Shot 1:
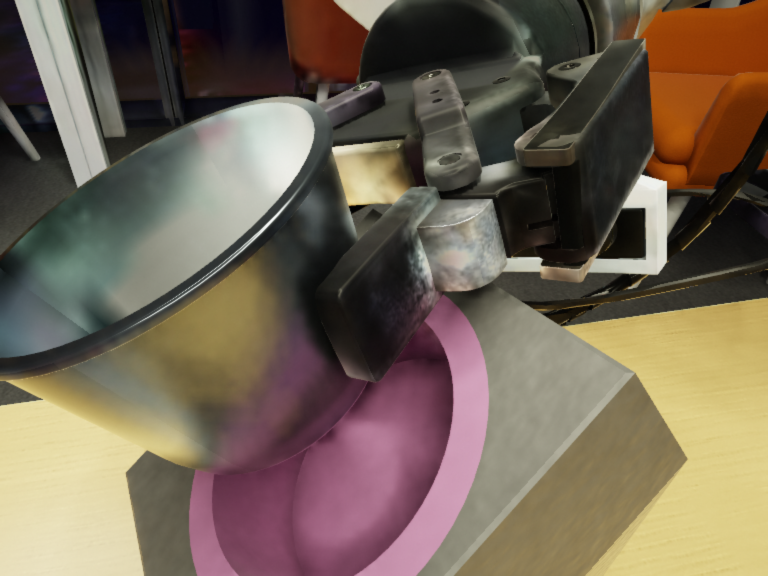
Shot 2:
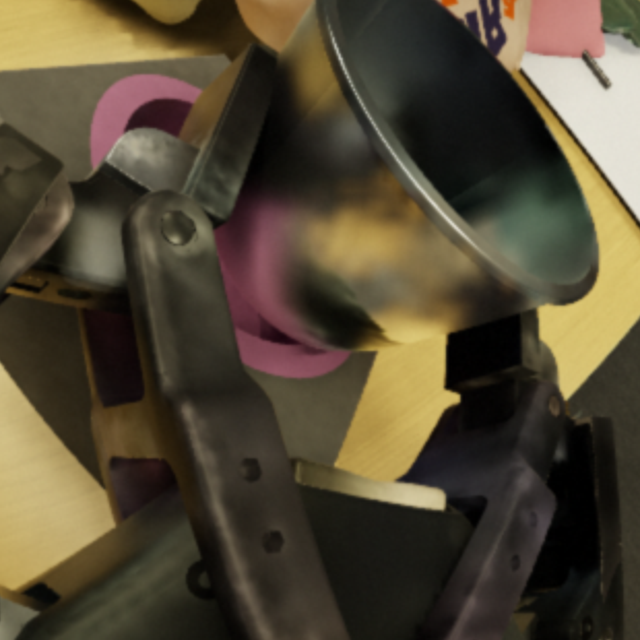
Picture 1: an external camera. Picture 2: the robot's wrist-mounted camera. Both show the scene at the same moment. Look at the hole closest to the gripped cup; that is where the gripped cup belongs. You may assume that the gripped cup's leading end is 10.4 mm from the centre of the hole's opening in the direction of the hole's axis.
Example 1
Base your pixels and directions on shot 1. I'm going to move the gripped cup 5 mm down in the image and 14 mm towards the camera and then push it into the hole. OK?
No. Swing the gripped cup's tail end 13 degrees down in the image and 4 degrees away from the camera, pivoting on its leading end. Then make that move, and guide it straight in.
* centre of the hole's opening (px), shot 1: (321, 429)
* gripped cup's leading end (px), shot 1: (276, 372)
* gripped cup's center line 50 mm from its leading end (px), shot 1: (150, 216)
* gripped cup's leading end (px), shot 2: (308, 240)
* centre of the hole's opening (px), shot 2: (241, 213)
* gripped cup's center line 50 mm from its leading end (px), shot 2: (472, 118)
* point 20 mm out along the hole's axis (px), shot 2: (300, 166)
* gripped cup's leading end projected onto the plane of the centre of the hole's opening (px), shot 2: (277, 262)
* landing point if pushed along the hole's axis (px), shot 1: (303, 390)
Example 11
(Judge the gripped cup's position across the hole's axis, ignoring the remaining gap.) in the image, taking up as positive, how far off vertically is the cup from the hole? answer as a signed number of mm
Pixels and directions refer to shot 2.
-15 mm
